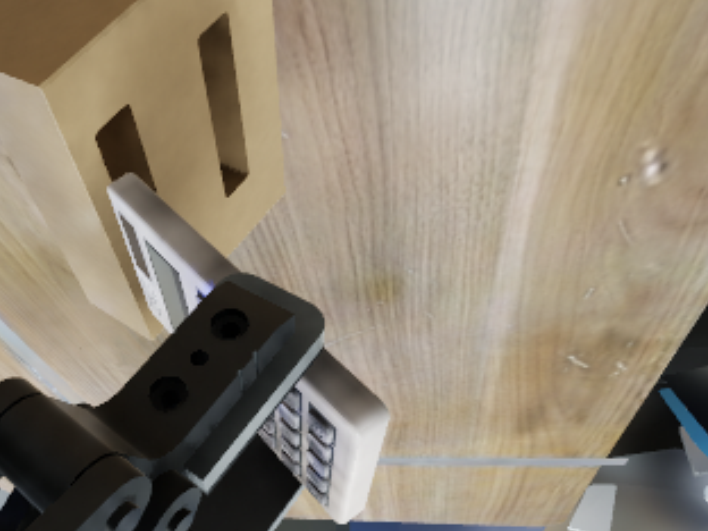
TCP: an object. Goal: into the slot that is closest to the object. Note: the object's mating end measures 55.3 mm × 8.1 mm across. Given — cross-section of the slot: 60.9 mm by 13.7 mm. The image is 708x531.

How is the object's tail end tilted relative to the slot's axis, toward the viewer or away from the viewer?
toward

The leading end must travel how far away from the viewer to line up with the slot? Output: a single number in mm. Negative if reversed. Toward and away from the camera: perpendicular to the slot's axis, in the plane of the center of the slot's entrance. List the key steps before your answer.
Leading end at (140, 247), slot at (141, 203)
Gap along the axis ≈ 8.5 mm
Pushed straight in, it lands at (119, 236)
Its miss has a component of 4.7 px toward the viewer
Scale that way ≈ 2.08 px/mm
Offset = 4.7 / 2.08 = 2.3 mm
=> 2.3

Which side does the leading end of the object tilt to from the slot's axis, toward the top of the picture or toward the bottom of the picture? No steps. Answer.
up
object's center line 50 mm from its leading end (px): (249, 364)
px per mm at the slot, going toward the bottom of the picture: 3.5
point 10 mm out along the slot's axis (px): (166, 215)
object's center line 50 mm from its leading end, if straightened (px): (290, 326)
